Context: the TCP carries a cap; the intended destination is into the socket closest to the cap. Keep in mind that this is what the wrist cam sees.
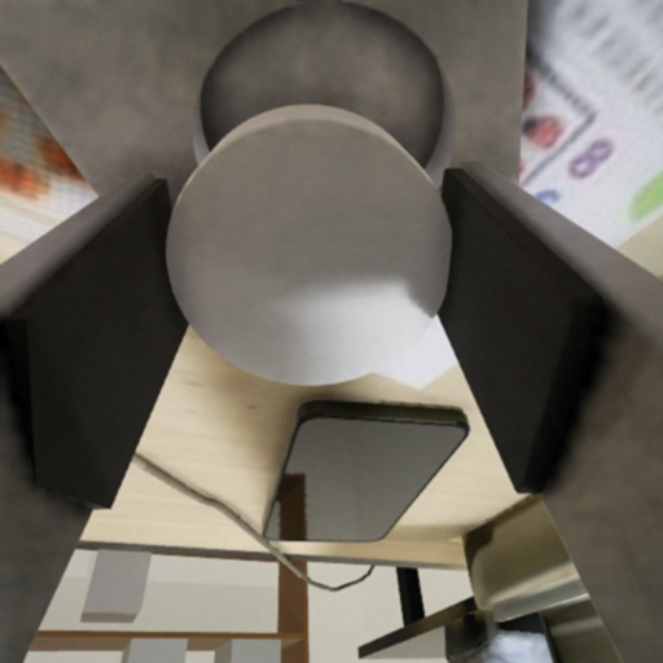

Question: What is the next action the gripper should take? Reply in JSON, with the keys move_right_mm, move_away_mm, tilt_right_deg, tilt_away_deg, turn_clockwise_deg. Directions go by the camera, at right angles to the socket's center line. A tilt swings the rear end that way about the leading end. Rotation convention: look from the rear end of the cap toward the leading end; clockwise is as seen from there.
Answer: {"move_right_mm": 4.4, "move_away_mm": -13.5, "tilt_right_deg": -1, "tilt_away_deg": 17, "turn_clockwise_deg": 0}
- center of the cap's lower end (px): (310, 237)
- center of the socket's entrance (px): (325, 153)
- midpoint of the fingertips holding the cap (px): (311, 243)
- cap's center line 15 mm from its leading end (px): (311, 264)
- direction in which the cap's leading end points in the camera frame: [-0.05, -0.53, 0.85]
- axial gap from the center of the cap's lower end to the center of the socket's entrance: 10.4 mm
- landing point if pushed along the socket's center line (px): (309, 209)
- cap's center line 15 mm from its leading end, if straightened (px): (312, 284)
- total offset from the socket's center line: 14.2 mm
